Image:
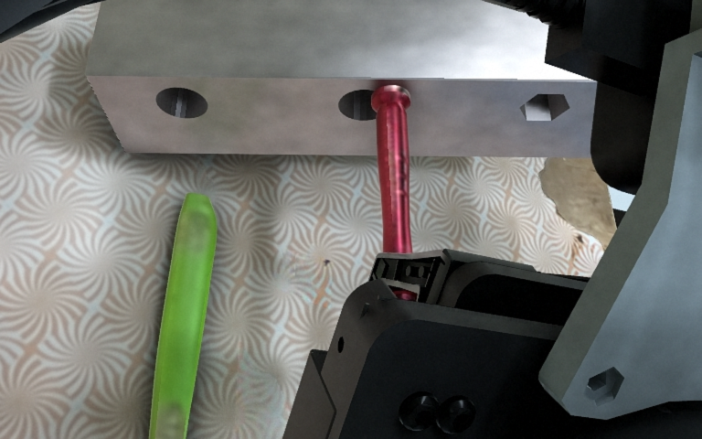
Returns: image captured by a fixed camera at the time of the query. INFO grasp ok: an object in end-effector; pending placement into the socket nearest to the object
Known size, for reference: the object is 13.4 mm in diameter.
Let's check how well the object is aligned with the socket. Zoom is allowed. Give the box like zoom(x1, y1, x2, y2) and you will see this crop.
zoom(320, 50, 490, 220)
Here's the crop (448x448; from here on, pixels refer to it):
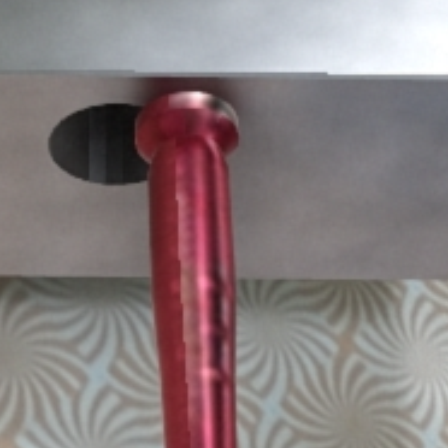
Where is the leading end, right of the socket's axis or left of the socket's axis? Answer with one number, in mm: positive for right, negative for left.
+9
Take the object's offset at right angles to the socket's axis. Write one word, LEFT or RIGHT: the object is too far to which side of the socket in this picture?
RIGHT
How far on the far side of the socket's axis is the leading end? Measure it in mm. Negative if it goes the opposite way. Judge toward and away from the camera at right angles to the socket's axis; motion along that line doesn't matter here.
-7
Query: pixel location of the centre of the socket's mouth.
[115, 145]
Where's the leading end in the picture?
[186, 119]
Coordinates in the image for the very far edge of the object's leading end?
[185, 151]
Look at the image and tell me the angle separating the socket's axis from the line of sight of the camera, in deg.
53°
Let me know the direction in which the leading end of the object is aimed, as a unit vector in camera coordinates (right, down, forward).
[-0.01, -0.88, 0.48]
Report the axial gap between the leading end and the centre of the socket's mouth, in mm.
1 mm
